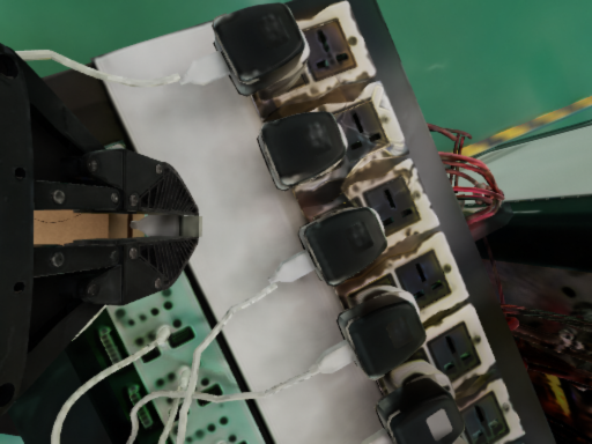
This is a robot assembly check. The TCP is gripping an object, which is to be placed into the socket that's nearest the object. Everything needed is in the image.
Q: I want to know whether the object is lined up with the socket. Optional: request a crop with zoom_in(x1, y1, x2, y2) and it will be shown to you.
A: zoom_in(80, 140, 220, 280)
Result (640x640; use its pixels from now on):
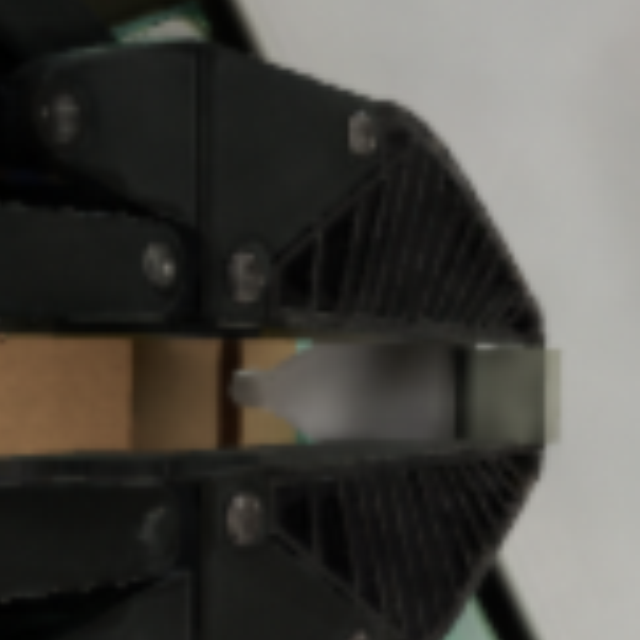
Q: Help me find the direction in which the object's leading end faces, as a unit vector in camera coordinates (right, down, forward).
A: [-0.99, -0.02, 0.14]
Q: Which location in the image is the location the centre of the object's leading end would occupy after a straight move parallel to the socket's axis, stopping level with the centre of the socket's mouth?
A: [211, 388]
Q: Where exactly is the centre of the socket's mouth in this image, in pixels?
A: [230, 401]
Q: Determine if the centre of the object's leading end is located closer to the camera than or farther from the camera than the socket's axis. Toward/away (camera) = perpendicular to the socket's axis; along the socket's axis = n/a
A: closer
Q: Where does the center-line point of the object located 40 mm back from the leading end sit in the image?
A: [530, 395]
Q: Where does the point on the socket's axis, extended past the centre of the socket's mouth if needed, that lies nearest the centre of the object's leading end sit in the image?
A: [258, 401]
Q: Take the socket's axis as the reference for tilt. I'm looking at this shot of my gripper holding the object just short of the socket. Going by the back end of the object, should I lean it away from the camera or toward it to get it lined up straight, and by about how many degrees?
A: Away from the camera, 22°
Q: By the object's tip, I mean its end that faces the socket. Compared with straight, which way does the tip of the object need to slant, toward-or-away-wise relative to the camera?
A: Toward the camera
